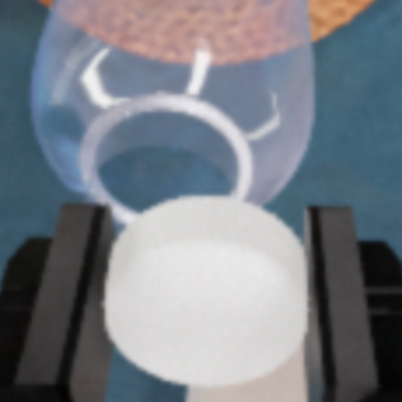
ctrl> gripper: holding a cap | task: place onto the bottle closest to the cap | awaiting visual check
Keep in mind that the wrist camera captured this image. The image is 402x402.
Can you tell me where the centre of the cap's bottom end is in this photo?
[209, 273]
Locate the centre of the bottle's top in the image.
[166, 171]
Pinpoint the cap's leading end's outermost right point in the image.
[307, 281]
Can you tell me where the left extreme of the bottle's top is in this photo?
[77, 163]
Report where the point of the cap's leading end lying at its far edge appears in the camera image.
[202, 341]
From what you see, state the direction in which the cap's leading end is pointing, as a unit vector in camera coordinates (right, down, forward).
[0.00, -0.68, 0.73]
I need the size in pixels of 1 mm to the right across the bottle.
5.7
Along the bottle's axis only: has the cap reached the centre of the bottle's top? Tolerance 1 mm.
no
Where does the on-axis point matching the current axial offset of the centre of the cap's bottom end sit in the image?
[157, 261]
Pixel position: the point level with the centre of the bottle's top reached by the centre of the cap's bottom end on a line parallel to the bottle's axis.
[213, 183]
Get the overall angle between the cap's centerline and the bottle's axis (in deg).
2°
